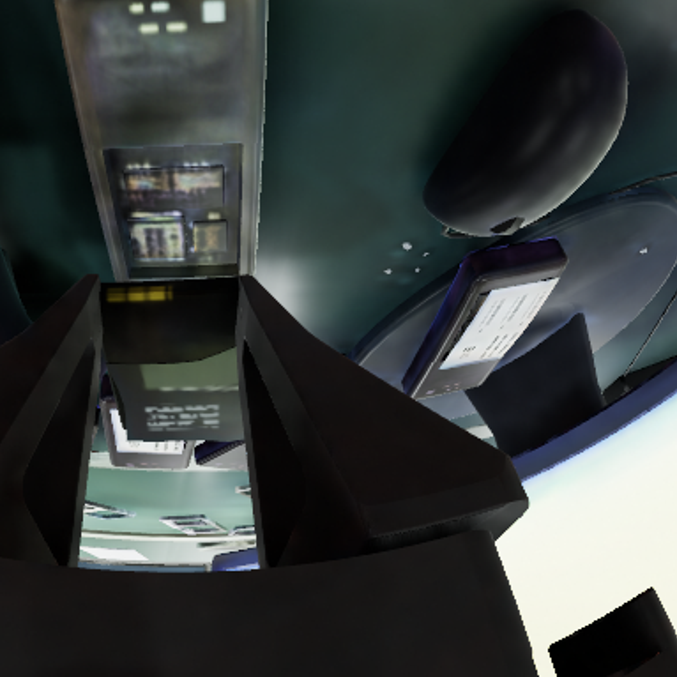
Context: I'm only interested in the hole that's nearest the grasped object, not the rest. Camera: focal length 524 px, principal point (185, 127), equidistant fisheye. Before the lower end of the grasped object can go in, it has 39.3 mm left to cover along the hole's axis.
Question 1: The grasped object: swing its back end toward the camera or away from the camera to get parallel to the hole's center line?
away
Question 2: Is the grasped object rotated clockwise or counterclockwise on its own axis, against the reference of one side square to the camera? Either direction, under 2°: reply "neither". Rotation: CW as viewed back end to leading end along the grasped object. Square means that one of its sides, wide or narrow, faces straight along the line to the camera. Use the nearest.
counterclockwise
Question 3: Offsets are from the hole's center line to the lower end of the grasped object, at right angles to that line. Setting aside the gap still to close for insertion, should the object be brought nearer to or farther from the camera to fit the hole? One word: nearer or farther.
nearer
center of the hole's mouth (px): (178, 220)
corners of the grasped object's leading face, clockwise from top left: (92, 280), (242, 273), (241, 412), (123, 416)
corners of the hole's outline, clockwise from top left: (100, 148), (244, 142), (240, 275), (128, 279)
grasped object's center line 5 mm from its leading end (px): (175, 371)
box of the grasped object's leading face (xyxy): [92, 273, 242, 416]
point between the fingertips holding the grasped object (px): (169, 296)
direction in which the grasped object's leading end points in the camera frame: [-0.01, -0.38, 0.92]
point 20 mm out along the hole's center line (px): (178, 275)
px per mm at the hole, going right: 3.5
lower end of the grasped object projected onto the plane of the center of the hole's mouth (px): (176, 242)
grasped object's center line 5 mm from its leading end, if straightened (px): (175, 373)
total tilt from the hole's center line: 14.3°
